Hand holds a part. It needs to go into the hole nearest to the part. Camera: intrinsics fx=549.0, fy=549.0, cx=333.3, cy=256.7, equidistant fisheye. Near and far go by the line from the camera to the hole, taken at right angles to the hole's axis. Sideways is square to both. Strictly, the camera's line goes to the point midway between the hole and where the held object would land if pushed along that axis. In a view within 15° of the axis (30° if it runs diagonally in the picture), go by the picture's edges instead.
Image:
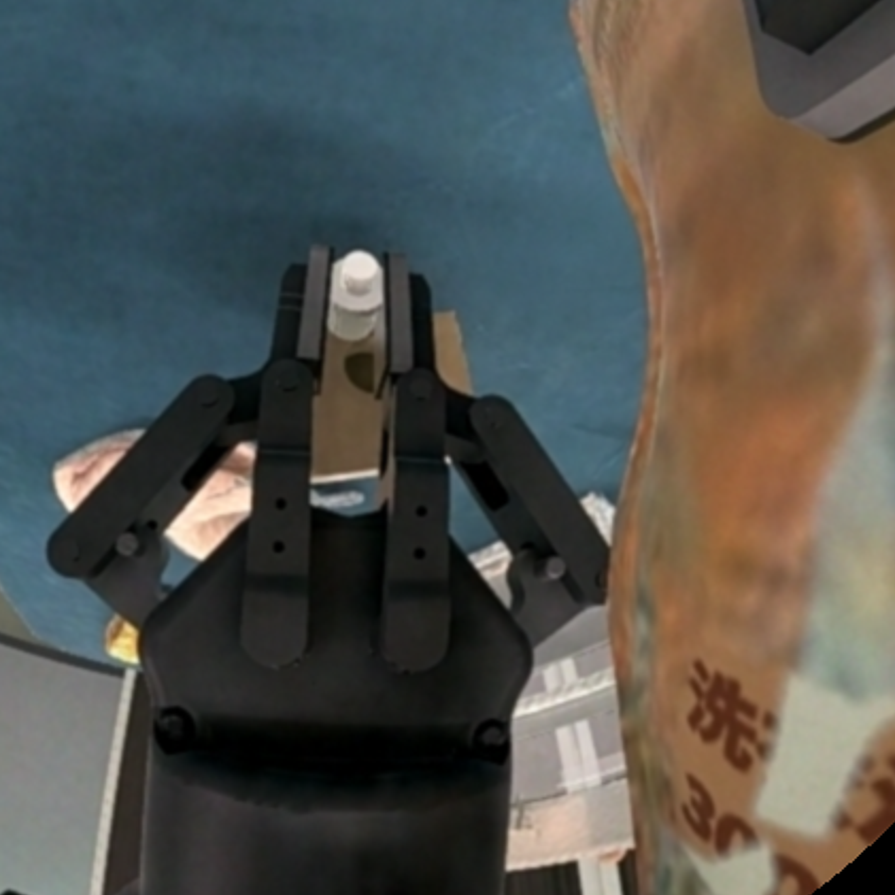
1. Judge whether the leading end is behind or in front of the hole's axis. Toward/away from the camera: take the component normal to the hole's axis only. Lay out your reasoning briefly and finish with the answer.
Leading end at (350, 320), hole at (373, 364)
Gap along the axis ≈ 16.8 mm
Pushed straight in, it lands at (342, 338)
Its miss has a component of 8.0 px away from the viewer
Scale that way ≈ 2.85 px/mm
Offset = 8.0 / 2.85 = 2.8 mm
Final answer: behind
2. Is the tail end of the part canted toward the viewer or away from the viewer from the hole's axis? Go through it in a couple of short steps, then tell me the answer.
If it were straight, the part would be seen about 23° from end-on
It's seen about 31° from end-on
Its tail end leans 31 - 23 = 8° away from the viewer, so its leading end points toward the viewer
Final answer: away
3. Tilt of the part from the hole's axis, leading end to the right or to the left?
right
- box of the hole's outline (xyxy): [343, 336, 402, 393]
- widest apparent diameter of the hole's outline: 60 px
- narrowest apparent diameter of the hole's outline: 56 px
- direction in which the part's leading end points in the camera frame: [-0.07, 0.61, 0.79]
